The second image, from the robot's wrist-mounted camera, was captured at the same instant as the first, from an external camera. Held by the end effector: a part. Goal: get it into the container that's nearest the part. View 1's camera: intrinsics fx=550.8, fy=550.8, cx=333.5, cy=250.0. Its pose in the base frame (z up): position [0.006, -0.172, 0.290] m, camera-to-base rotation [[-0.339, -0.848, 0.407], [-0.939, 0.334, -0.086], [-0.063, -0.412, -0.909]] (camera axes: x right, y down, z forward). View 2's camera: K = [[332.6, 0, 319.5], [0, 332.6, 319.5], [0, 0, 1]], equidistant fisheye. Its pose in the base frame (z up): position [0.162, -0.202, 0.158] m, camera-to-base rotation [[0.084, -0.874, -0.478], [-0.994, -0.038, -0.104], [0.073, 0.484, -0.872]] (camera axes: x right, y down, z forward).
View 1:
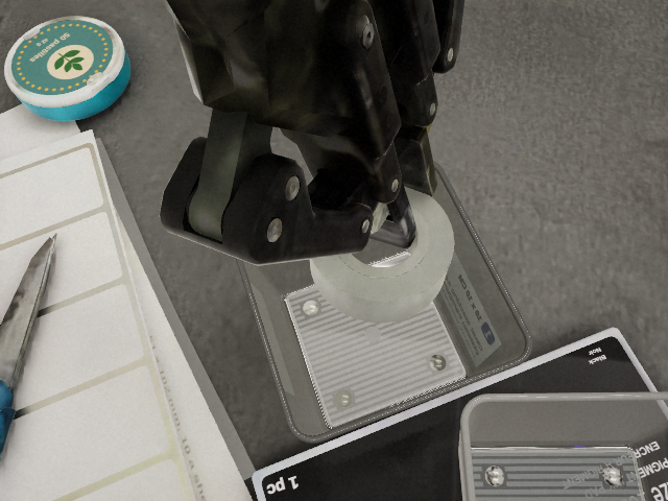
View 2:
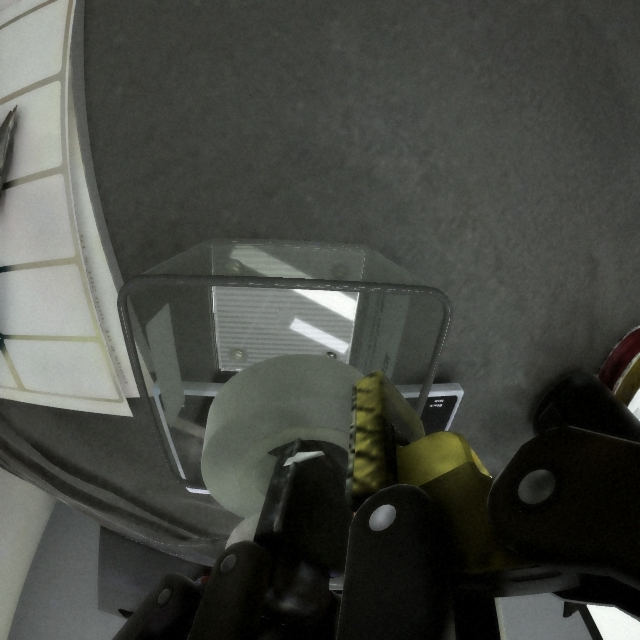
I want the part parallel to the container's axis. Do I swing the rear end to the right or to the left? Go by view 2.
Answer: Left

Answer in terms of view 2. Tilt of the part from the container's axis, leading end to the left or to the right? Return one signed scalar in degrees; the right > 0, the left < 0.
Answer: -5

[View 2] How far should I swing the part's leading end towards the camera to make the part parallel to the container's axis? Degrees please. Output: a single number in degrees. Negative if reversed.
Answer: 5

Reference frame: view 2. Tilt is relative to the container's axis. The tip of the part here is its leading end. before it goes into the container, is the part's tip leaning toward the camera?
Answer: no

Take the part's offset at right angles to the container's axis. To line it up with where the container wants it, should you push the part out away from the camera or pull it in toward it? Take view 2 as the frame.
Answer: Push out

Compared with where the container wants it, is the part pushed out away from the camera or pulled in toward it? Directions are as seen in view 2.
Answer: Pulled in

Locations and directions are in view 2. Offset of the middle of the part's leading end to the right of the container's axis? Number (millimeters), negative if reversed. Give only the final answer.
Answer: 4.5

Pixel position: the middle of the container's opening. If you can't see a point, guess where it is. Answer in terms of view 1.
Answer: [372, 285]

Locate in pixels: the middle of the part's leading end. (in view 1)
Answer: [377, 260]

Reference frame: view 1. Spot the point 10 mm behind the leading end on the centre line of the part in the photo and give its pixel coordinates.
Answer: [379, 247]

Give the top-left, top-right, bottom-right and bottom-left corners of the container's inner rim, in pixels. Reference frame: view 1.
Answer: [230, 226], [432, 156], [535, 351], [299, 443]

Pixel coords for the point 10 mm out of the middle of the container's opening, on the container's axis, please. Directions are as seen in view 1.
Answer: [372, 276]

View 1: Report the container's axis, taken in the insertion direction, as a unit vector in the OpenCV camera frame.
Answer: [0.06, 0.41, 0.91]

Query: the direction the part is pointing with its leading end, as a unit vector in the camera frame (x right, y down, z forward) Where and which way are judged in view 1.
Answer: [0.01, 0.52, 0.86]

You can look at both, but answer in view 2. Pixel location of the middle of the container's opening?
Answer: [281, 419]

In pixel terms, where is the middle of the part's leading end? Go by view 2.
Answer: [296, 429]

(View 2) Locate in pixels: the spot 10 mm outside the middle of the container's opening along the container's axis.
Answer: [281, 442]

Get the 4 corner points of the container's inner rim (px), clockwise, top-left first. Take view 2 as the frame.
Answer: [117, 284], [453, 298], [387, 489], [175, 485]

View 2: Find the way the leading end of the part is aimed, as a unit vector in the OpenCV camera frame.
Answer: [-0.17, -0.40, 0.90]

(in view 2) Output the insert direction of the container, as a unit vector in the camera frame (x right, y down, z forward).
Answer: [-0.07, -0.48, 0.87]

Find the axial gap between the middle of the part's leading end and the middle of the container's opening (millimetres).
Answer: 9.3

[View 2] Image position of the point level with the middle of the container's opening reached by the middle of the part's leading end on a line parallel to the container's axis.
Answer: [295, 408]

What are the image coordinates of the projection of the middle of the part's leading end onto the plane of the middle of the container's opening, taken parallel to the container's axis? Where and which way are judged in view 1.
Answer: [377, 269]

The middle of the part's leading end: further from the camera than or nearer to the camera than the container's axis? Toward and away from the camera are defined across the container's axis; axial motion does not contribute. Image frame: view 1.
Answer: Further

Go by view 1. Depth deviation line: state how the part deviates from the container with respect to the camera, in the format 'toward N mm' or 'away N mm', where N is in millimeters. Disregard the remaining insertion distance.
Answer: away 6.9 mm
